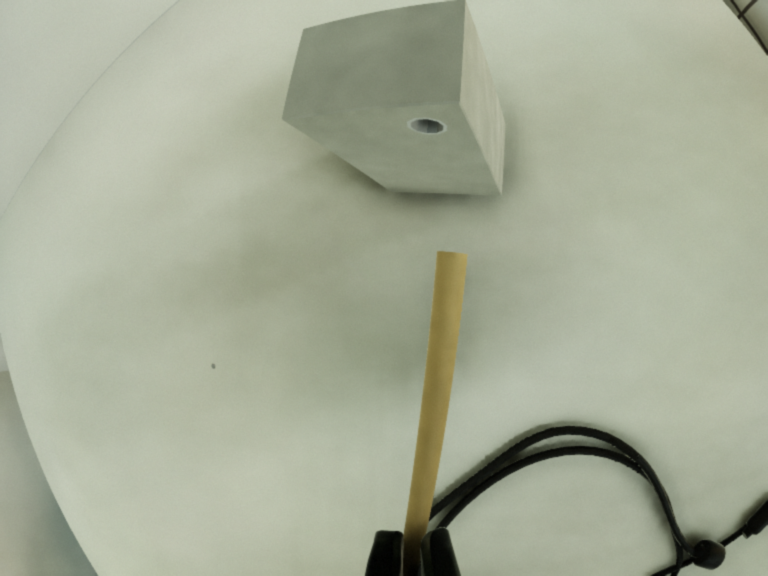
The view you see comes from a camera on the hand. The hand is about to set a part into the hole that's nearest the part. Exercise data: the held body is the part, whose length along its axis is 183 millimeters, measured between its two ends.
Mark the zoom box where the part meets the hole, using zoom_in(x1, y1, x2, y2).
zoom_in(300, 80, 630, 410)
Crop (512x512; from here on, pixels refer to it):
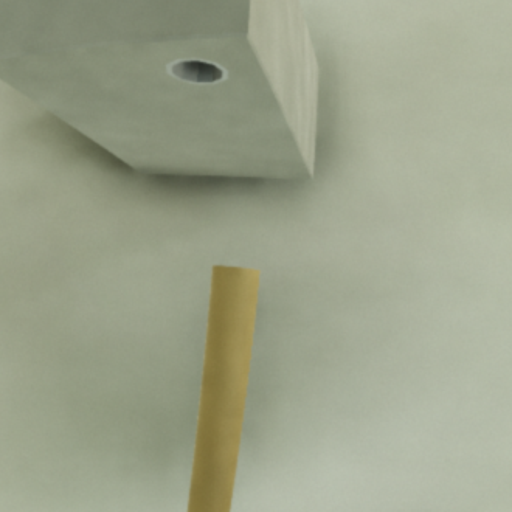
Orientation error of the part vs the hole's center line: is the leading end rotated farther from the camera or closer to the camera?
closer
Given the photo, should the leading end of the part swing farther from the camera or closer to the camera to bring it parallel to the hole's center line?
farther
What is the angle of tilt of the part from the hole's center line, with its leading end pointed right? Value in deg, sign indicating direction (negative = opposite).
-1.2
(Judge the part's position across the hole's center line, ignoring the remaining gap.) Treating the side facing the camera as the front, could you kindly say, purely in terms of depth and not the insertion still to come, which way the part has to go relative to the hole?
Toward the back
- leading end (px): (235, 268)
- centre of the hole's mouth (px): (197, 72)
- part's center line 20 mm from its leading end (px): (220, 412)
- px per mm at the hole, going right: 6.8
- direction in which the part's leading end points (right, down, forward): [0.09, -0.99, -0.05]
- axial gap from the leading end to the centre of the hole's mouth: 0.0287 m
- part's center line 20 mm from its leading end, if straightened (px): (218, 413)
